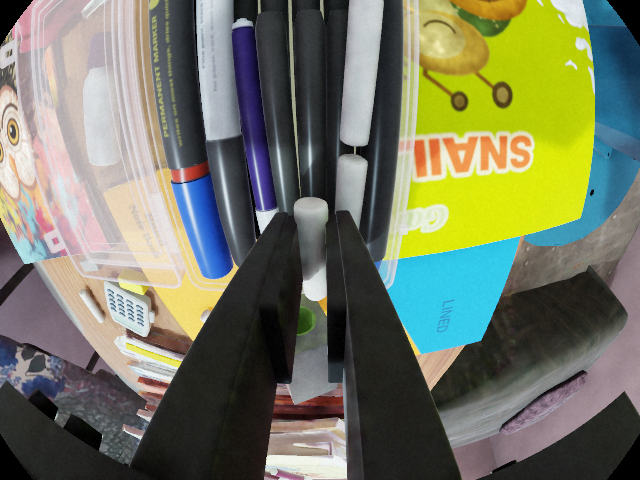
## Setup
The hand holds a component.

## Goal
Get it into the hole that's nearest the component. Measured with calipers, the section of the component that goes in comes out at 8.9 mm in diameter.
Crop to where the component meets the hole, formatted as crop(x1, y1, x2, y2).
crop(250, 190, 400, 340)
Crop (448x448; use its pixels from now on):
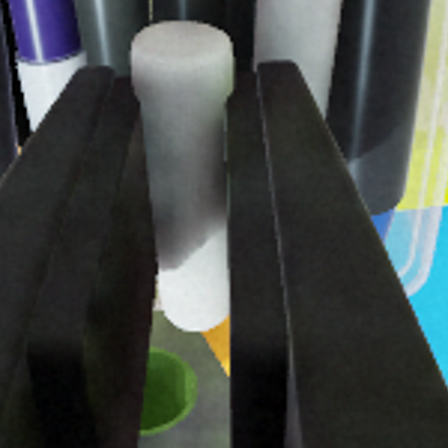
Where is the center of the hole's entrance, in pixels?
(140, 388)
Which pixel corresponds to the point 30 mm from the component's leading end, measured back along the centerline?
(184, 98)
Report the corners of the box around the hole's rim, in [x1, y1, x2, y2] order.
[88, 350, 191, 430]
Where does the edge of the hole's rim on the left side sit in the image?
(88, 392)
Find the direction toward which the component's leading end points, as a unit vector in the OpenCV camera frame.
[0.03, 0.78, 0.63]
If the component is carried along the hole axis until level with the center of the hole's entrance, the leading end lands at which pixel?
(201, 387)
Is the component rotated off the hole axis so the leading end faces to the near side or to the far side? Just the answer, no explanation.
far side
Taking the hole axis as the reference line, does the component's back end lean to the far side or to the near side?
near side
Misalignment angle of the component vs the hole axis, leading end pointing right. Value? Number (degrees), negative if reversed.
1
